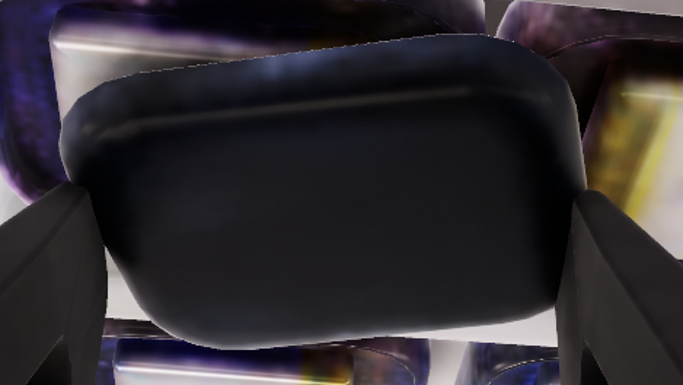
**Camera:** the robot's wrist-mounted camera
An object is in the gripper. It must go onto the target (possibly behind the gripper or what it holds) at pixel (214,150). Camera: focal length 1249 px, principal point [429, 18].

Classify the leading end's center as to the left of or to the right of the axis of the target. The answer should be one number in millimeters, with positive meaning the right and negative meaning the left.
12.0

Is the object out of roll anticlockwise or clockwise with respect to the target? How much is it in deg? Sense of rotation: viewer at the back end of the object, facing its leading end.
Anticlockwise, 17 degrees

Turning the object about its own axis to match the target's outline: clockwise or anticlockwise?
Clockwise

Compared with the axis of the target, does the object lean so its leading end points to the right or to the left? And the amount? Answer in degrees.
Right, 1 degree

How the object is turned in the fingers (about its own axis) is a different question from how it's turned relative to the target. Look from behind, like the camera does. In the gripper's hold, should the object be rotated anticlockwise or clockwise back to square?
It should be rotated clockwise by 13 degrees.

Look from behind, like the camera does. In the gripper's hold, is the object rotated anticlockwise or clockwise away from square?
It's rotated anticlockwise by 13 degrees.

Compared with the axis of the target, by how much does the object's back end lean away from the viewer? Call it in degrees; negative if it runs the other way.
-4
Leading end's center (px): [338, 201]
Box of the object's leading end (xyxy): [24, 16, 602, 343]
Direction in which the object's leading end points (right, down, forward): [0.00, -0.66, 0.75]
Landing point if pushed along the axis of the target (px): [340, 161]
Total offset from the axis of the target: 12.0 mm
